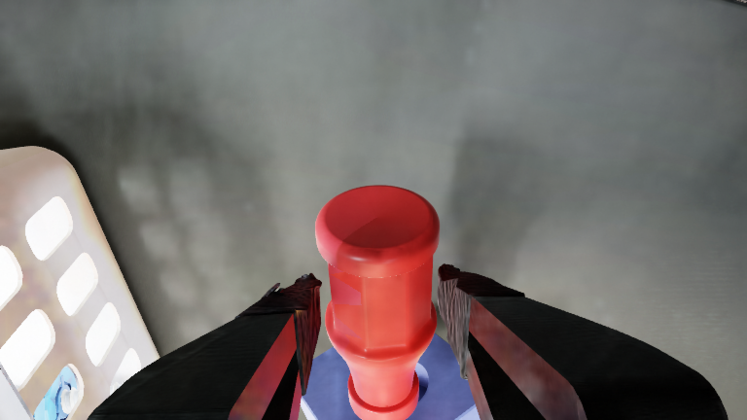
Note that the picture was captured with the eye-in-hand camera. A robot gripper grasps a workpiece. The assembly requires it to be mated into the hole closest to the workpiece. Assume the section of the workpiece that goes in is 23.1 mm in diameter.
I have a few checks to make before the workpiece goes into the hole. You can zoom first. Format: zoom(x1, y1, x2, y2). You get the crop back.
zoom(160, 90, 490, 420)
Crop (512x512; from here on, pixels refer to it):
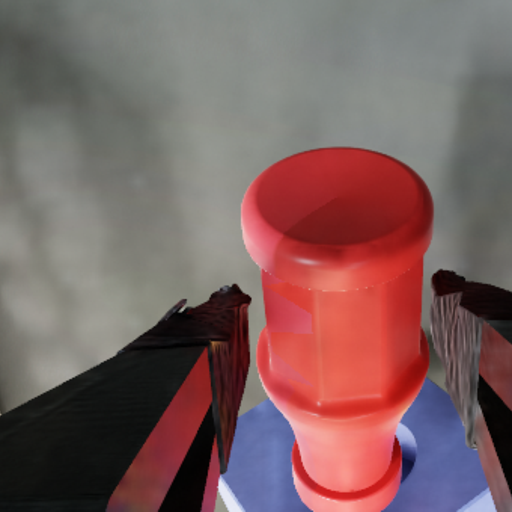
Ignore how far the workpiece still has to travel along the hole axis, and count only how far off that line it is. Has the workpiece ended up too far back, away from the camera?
No
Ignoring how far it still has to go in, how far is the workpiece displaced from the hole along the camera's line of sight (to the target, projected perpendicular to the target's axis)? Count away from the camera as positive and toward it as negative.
-18.3 mm
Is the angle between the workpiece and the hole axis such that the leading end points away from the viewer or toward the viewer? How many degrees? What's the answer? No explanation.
away, 13 degrees
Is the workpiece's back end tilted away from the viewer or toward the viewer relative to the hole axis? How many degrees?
toward, 13 degrees
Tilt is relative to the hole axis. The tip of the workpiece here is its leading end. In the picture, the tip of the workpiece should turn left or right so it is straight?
right
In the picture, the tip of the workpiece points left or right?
left
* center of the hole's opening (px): (360, 459)
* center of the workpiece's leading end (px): (347, 475)
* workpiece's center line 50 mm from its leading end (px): (341, 307)
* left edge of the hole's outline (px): (306, 481)
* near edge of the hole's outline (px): (377, 500)
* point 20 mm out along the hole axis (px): (337, 397)
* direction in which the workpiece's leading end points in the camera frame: [0.03, 0.81, 0.59]
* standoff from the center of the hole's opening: 14.1 mm
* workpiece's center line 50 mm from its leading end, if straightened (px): (273, 287)
